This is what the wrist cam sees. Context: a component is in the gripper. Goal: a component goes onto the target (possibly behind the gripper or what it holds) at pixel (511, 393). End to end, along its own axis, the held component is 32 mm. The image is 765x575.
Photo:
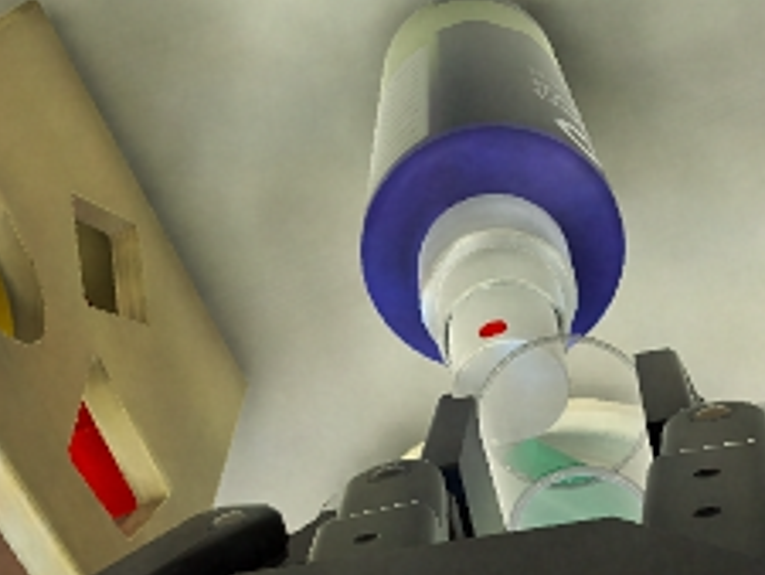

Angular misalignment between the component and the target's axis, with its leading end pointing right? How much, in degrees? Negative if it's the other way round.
1
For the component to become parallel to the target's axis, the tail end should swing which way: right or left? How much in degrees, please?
right, 1°
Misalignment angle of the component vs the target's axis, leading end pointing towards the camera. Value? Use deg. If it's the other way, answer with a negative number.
-2
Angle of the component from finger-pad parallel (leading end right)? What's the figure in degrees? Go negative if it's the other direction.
-2
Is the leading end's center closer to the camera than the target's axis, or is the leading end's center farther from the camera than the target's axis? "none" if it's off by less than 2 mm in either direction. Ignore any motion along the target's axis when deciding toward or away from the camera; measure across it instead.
farther
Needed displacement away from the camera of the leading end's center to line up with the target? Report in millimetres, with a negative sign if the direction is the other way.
-4.1
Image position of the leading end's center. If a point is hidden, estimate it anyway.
(564, 412)
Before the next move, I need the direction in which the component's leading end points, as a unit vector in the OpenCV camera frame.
[0.01, -0.36, 0.93]
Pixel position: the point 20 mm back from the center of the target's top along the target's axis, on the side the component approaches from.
(521, 467)
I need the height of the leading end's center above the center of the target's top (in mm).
0.8 mm
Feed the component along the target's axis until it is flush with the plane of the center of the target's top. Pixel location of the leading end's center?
(563, 409)
